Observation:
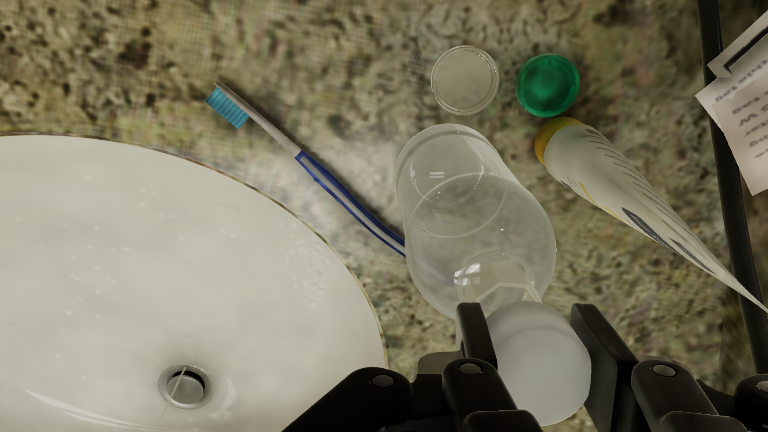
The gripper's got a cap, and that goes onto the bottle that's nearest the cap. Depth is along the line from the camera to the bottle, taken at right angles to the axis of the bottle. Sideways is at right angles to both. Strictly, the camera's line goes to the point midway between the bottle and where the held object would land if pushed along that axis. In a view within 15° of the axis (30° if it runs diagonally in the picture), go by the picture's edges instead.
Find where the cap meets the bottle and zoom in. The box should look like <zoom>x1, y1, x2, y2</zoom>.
<zoom>450, 202, 680, 432</zoom>
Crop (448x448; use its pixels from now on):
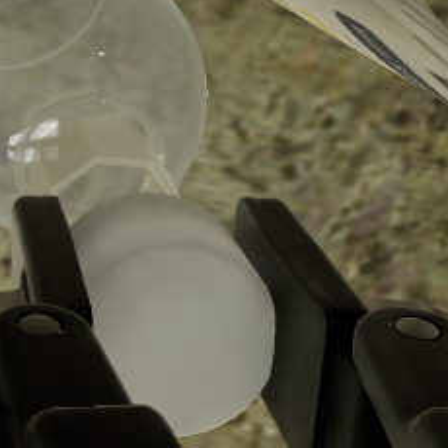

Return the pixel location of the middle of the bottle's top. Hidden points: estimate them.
[111, 216]

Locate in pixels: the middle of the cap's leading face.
[144, 284]

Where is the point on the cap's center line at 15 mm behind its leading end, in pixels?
[167, 331]

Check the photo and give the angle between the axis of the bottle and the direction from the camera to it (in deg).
34°

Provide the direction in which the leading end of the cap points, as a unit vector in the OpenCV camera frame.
[0.04, -0.18, 0.98]

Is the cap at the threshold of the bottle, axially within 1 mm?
No

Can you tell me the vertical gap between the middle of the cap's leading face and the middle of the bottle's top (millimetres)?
22.3 mm

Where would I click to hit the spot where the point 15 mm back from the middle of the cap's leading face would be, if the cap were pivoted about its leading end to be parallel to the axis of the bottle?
[172, 349]

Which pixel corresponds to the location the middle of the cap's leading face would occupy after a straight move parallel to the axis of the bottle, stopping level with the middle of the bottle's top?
[111, 206]

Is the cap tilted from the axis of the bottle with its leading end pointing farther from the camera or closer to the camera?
Farther

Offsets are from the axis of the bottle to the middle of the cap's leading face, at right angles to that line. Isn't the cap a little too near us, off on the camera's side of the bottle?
Yes
